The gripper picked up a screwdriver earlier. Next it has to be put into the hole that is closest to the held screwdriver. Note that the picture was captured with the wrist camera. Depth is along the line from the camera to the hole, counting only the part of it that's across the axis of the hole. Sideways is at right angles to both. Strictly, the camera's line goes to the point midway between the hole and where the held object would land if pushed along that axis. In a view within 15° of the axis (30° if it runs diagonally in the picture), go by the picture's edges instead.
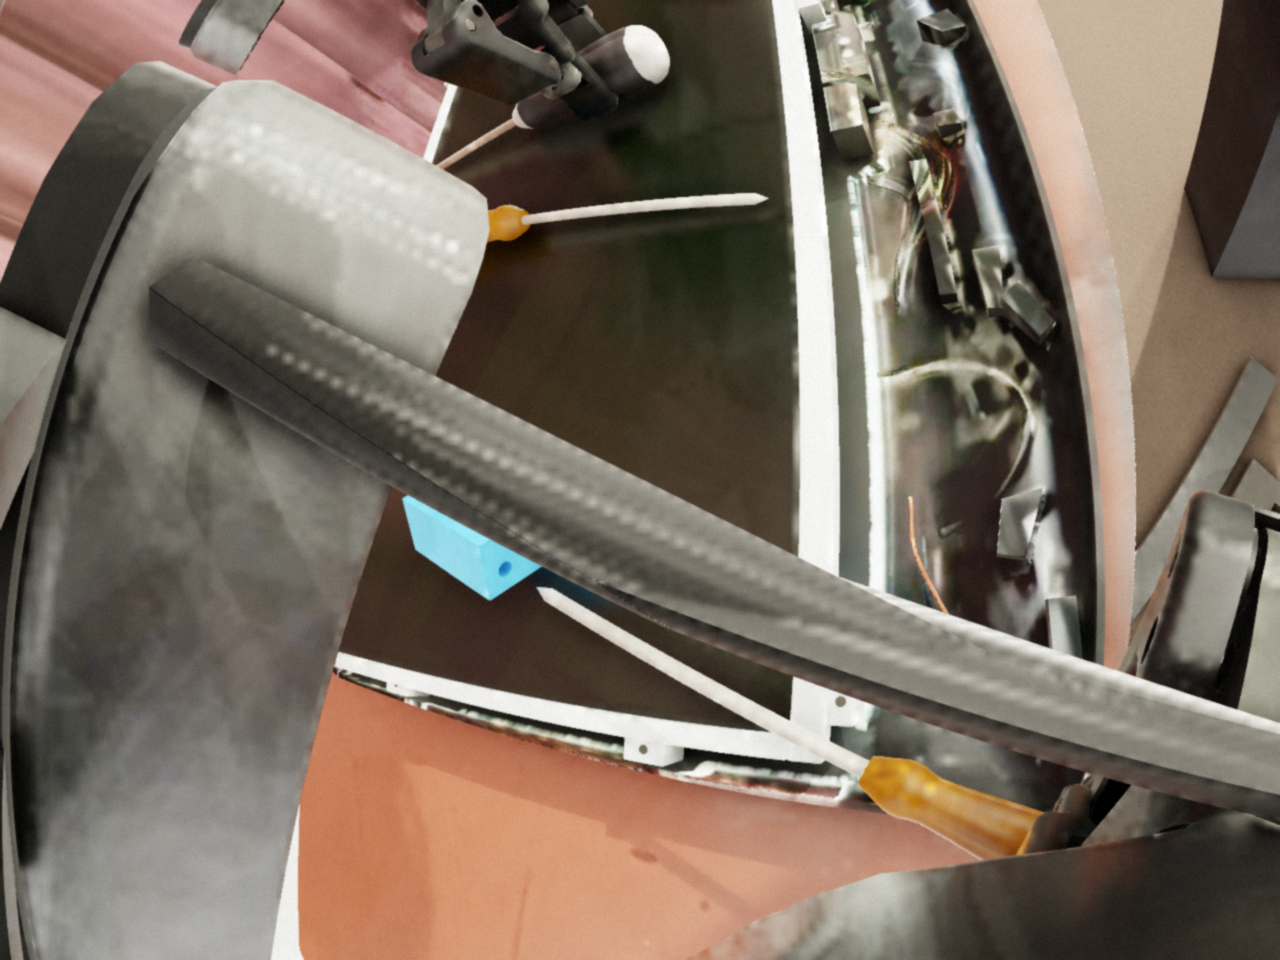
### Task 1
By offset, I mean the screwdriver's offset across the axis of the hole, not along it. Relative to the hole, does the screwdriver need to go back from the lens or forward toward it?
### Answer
Forward toward the lens, 6.8 mm.
